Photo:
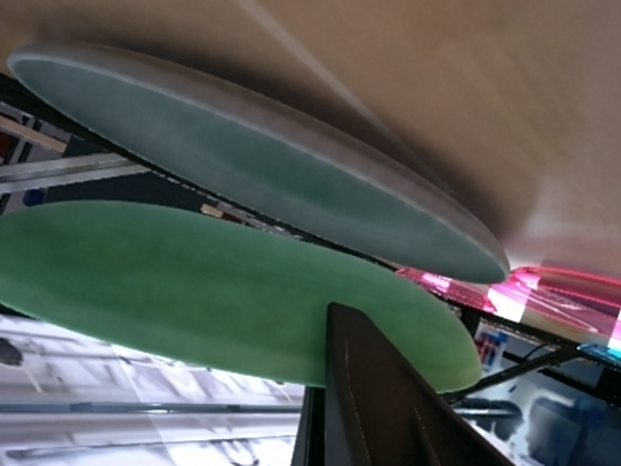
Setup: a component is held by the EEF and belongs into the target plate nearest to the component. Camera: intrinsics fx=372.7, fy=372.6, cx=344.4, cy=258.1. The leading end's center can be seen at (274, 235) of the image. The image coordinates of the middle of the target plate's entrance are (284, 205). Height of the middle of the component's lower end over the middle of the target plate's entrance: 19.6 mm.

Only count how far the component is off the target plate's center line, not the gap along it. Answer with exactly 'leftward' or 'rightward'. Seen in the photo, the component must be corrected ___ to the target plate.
leftward
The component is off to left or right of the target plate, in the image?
Right
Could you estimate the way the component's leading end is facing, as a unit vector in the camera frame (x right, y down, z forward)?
[0.26, -0.97, 0.01]
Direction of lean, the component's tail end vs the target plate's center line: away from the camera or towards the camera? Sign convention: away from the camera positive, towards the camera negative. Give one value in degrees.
+1
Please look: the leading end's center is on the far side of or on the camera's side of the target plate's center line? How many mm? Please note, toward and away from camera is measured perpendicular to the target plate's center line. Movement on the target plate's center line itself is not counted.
Hard to tell from this view: somewhere between 24.0 mm to the camera's side and 5.0 mm to the far side. A closer look or another angle would help.
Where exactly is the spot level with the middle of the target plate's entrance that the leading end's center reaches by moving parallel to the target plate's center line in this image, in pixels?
(287, 205)
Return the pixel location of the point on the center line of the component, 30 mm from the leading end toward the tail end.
(261, 284)
